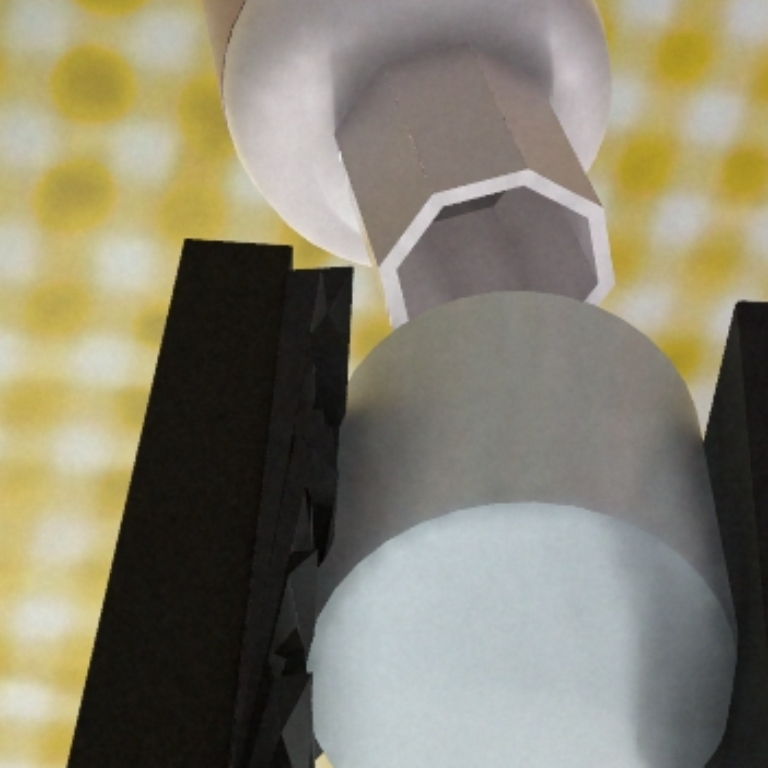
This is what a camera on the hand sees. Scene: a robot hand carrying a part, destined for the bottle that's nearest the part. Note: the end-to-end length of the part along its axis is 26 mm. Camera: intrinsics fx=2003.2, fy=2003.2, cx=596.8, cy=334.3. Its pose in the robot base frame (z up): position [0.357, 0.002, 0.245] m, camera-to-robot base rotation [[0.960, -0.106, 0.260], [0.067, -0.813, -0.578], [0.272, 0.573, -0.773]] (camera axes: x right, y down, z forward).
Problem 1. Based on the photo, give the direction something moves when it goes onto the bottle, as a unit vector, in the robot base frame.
[0.00, 0.00, -1.00]
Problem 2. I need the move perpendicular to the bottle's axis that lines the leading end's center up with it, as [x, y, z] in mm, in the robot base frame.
[6.3, -6.0, 0.0]
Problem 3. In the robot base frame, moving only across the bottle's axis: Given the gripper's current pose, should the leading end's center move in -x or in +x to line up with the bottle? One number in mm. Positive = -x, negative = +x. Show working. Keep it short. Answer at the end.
Move right ≈ 3.8 mm, along [0.94, 0.34, 0.00]
Move away from the camera ≈ 7.7 mm, along [0.34, -0.94, 0.00]
x: 3.8 × 0.94 + 7.7 × 0.34 = 6.2 mm
Answer: -6.2
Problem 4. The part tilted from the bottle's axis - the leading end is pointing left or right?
right
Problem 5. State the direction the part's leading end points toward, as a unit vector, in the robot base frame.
[0.23, -0.14, -0.96]
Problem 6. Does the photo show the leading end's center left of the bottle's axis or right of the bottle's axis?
left
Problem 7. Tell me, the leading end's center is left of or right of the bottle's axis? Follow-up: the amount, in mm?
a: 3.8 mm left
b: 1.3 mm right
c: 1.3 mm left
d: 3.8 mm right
a
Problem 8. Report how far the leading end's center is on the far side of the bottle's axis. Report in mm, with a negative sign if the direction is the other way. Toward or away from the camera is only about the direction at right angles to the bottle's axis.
-7.7
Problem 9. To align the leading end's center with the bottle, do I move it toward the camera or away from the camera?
away
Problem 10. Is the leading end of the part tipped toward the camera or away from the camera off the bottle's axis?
away
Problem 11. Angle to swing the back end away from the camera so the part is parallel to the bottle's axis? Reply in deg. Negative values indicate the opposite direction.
12
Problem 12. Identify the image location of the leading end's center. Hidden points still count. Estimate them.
x=515, y=455
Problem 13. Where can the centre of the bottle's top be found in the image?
x=498, y=278
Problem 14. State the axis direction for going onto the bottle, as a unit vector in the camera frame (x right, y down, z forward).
[-0.27, -0.57, 0.77]
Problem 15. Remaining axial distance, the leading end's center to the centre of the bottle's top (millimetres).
30.0 mm
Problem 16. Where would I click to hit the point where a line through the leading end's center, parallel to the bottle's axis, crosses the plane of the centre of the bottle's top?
x=426, y=224
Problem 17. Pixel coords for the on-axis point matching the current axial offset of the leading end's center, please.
x=597, y=509
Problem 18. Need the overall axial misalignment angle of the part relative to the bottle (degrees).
16°
